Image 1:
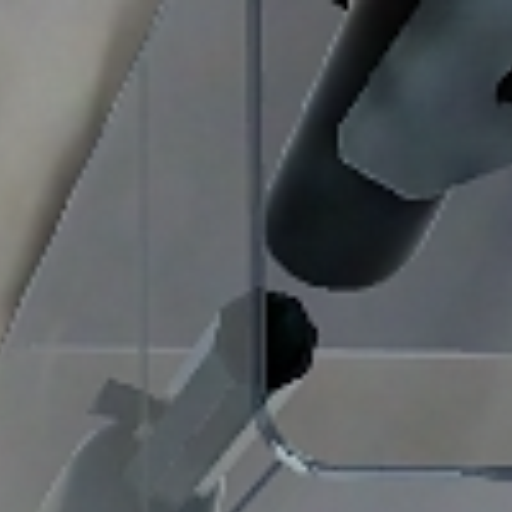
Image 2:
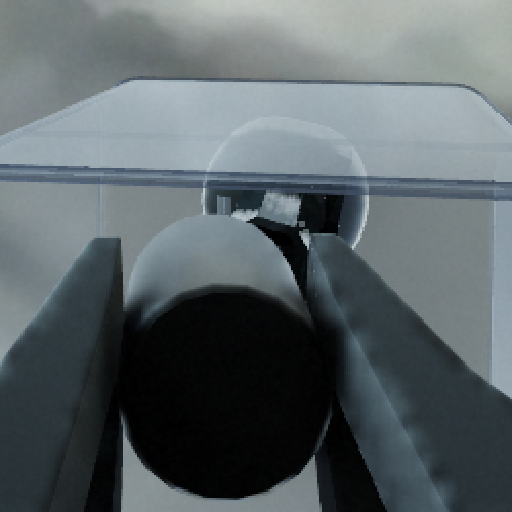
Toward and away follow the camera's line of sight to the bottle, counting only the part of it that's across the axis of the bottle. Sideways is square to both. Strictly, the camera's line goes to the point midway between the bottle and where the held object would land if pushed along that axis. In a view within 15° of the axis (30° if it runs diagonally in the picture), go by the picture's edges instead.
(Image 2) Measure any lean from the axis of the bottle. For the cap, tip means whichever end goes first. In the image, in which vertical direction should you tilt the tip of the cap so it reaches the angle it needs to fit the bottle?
Up
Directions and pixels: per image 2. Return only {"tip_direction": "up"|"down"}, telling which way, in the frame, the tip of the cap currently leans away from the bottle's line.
{"tip_direction": "down"}
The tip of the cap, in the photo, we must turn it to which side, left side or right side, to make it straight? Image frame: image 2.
right
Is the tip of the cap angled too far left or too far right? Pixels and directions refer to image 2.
Too far left
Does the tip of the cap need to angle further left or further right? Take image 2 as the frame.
Further right
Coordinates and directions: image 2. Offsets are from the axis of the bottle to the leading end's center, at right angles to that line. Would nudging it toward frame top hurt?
Yes
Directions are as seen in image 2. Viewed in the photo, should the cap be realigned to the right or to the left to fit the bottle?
Right
